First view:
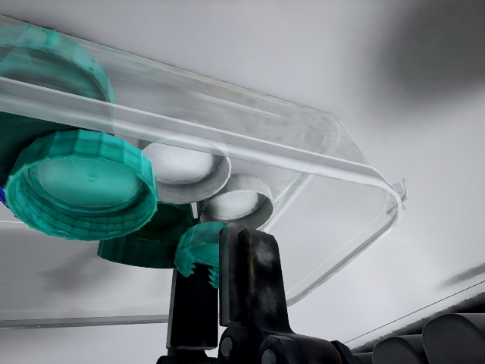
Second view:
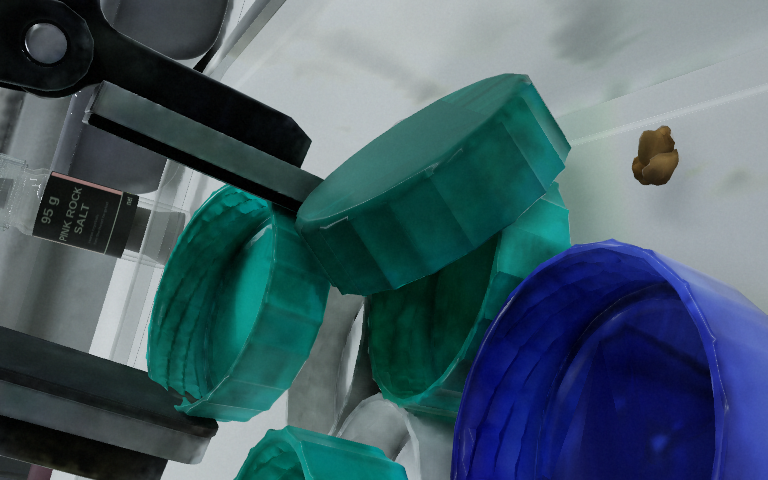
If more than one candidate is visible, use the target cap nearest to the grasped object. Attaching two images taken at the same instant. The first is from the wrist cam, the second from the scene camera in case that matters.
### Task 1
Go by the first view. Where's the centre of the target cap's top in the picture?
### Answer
(237, 215)
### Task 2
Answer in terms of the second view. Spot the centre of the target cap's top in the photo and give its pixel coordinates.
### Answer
(321, 352)
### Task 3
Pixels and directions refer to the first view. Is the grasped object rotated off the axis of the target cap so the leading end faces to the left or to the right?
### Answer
right
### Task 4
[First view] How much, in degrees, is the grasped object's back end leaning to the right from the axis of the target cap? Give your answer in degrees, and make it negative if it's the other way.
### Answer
-15
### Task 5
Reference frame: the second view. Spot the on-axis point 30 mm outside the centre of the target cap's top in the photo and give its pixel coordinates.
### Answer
(165, 315)
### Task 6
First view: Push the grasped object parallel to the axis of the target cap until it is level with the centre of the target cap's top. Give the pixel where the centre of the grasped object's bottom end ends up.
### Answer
(218, 219)
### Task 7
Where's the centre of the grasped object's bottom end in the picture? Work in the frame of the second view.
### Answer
(265, 310)
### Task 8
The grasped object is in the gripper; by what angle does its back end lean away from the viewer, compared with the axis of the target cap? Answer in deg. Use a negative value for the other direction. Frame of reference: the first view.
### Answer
-5
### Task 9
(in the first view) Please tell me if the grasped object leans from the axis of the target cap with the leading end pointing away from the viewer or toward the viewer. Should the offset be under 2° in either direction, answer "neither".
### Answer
away
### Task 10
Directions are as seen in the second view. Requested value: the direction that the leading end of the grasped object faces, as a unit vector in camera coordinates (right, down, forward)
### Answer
[0.74, 0.33, 0.58]
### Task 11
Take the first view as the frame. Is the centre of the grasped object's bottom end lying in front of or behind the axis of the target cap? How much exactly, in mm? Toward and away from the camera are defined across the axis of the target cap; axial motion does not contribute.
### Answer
0.2 mm behind
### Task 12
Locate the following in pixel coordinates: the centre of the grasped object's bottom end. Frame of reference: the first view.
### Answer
(222, 245)
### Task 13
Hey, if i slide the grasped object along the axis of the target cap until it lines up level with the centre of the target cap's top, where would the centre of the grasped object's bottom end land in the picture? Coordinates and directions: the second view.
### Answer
(342, 329)
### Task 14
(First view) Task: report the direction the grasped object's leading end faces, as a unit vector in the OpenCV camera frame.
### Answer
[0.08, -0.71, 0.70]
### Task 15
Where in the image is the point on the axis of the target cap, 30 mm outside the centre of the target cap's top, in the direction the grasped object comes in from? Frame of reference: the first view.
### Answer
(249, 270)
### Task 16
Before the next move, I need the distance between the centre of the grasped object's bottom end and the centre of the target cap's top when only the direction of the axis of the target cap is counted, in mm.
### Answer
14.9
